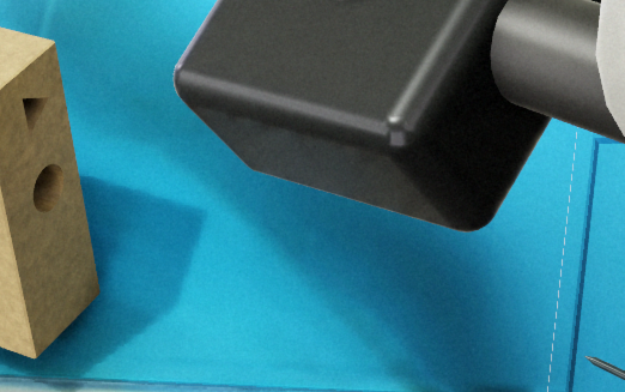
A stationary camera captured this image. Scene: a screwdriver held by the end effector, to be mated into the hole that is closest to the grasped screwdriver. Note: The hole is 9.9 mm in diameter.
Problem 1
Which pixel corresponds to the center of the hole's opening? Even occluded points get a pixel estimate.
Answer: [48, 188]

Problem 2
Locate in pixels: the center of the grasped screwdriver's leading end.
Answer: [584, 355]

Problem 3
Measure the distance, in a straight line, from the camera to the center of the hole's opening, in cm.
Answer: 37.9 cm

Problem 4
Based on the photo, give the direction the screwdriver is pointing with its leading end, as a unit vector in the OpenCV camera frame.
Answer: [-0.82, -0.41, 0.40]

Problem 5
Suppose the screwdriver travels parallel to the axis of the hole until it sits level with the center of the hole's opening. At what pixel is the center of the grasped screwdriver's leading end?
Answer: [41, 191]

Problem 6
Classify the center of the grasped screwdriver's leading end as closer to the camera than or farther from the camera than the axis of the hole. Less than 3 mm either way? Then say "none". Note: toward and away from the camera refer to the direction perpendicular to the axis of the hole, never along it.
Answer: none

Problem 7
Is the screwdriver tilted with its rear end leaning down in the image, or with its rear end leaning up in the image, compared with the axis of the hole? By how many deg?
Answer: 9° down

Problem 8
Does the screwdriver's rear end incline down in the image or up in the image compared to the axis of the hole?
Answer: Down

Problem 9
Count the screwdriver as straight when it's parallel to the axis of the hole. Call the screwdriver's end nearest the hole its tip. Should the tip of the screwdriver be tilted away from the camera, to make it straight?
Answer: Yes

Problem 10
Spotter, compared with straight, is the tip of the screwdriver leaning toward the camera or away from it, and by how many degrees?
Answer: Toward the camera, 6°
